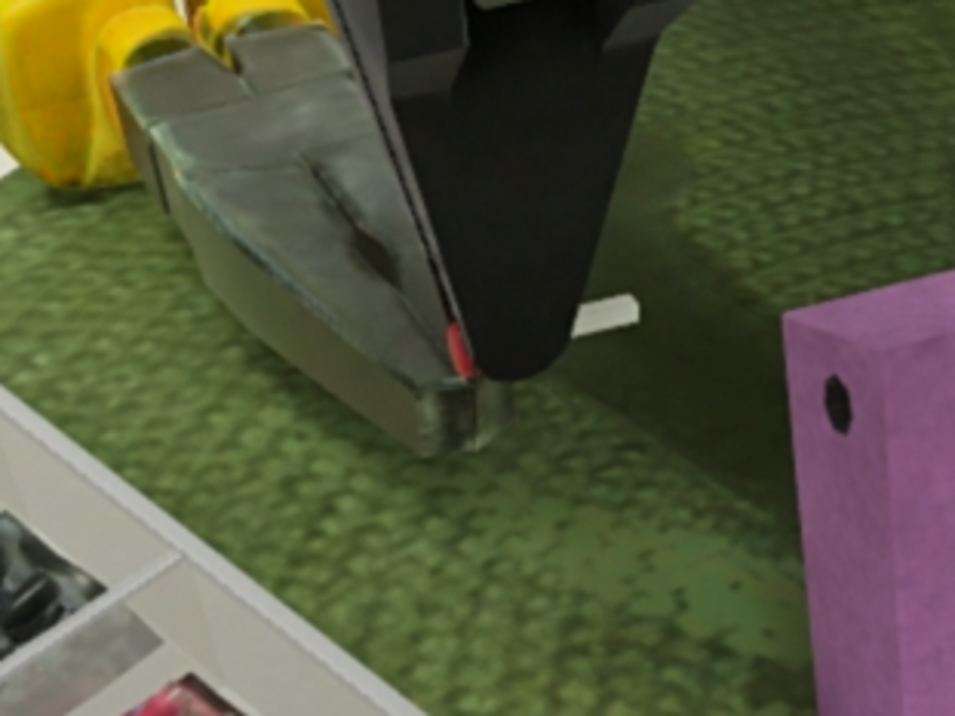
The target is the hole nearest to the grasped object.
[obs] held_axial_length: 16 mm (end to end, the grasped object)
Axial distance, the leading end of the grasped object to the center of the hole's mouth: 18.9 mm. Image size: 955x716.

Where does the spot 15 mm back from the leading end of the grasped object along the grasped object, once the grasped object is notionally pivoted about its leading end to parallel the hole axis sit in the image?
(461, 350)
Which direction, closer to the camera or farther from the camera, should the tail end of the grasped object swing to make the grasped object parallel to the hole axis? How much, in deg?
0°
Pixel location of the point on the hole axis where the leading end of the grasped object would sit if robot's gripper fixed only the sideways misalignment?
(644, 457)
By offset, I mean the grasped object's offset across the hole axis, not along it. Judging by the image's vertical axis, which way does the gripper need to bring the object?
Down
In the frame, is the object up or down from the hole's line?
It's up from the line in the frame.
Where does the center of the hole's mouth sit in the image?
(838, 405)
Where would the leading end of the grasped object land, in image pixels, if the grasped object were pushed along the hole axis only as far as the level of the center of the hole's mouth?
(842, 257)
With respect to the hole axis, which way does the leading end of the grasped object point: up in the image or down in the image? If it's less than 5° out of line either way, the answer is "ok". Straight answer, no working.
ok
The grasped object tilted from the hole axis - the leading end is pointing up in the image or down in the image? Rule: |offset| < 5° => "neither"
neither
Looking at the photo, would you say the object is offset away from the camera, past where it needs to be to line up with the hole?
No
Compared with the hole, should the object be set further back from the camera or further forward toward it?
Further back
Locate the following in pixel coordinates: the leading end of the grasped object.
(635, 308)
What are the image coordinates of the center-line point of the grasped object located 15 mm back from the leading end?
(461, 349)
